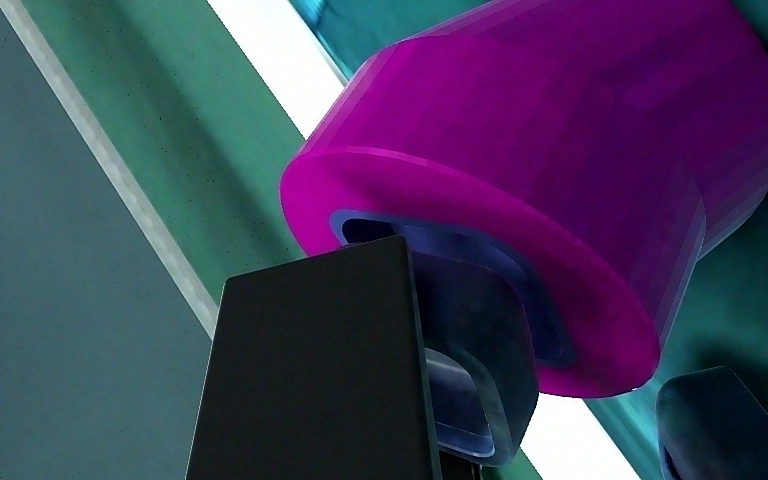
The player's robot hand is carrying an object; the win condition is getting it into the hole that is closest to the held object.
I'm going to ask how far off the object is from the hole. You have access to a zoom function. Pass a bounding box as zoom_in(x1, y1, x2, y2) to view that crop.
zoom_in(330, 60, 750, 480)
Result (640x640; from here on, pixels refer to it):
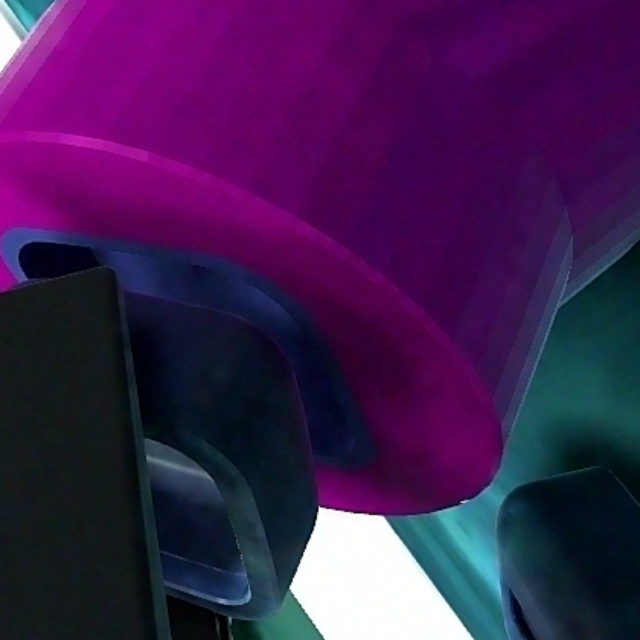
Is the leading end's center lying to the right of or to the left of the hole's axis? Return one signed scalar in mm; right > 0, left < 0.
0.4
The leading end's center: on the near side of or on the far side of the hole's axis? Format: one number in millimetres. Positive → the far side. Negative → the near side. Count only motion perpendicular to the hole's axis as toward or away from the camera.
-5.2
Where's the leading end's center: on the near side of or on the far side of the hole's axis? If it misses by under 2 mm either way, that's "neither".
Near side
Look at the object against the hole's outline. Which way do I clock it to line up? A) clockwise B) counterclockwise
B
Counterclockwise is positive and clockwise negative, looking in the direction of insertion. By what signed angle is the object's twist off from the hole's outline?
-7.3°
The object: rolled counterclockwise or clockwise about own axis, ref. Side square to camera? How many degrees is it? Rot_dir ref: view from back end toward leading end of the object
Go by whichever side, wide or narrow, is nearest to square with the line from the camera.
Counterclockwise, 29.4°
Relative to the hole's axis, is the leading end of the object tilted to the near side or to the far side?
Far side
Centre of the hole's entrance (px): (183, 352)
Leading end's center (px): (175, 376)
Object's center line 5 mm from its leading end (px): (153, 415)
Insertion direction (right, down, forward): [0.48, -0.78, 0.41]
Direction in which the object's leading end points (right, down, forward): [0.46, -0.70, 0.55]
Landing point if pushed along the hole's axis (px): (196, 336)
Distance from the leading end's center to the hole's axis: 5.2 mm
